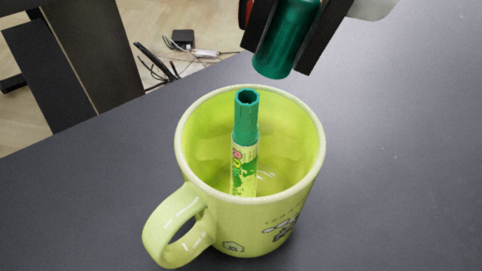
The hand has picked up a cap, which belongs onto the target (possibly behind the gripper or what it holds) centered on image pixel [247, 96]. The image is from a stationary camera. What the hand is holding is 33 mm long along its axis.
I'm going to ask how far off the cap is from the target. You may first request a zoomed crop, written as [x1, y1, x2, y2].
[160, 0, 380, 220]
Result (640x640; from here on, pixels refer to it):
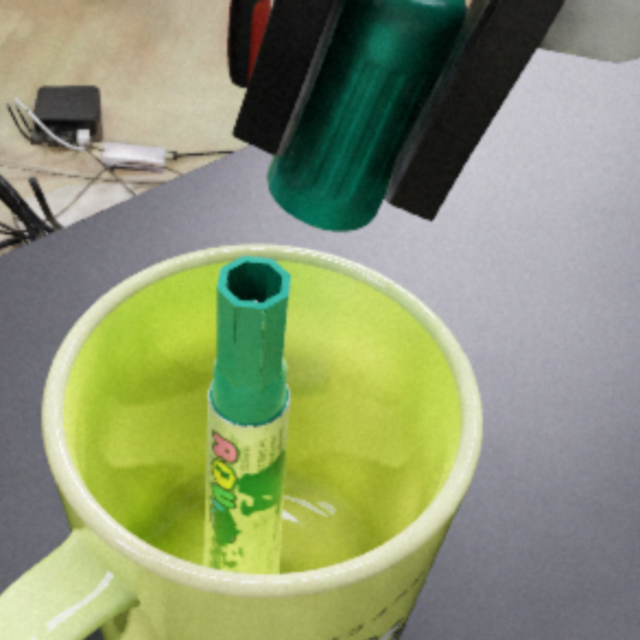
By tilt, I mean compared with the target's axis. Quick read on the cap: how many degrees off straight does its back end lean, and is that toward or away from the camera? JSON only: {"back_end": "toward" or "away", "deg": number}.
{"back_end": "toward", "deg": 2}
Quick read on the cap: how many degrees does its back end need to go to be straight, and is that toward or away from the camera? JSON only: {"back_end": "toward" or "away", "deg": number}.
{"back_end": "away", "deg": 2}
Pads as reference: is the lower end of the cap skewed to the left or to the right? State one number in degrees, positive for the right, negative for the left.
1
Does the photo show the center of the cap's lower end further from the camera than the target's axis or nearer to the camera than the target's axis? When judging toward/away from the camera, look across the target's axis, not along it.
nearer
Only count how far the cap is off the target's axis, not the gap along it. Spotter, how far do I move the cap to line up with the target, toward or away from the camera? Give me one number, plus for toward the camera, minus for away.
-4 mm
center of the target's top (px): (253, 281)
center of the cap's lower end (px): (322, 190)
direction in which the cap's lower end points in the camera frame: [-0.25, 0.56, 0.79]
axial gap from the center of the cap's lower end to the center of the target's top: 23 mm
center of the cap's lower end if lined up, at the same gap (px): (258, 170)
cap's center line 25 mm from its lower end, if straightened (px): (341, 27)
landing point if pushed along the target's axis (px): (309, 301)
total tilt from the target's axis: 14 deg
